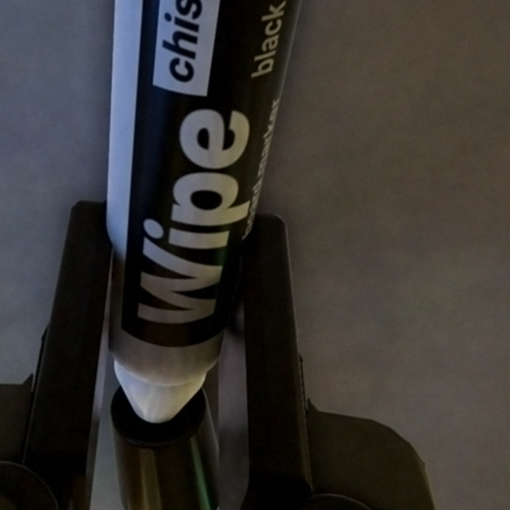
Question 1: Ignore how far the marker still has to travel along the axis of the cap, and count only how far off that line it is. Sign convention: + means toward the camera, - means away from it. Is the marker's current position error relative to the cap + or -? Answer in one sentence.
The error is +.

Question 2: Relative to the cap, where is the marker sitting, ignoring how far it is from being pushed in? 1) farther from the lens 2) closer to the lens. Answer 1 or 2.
2

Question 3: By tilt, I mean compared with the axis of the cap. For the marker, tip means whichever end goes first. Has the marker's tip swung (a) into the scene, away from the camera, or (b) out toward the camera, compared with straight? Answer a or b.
a

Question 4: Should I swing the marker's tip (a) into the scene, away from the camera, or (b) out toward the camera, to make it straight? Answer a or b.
b

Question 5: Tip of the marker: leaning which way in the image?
Left
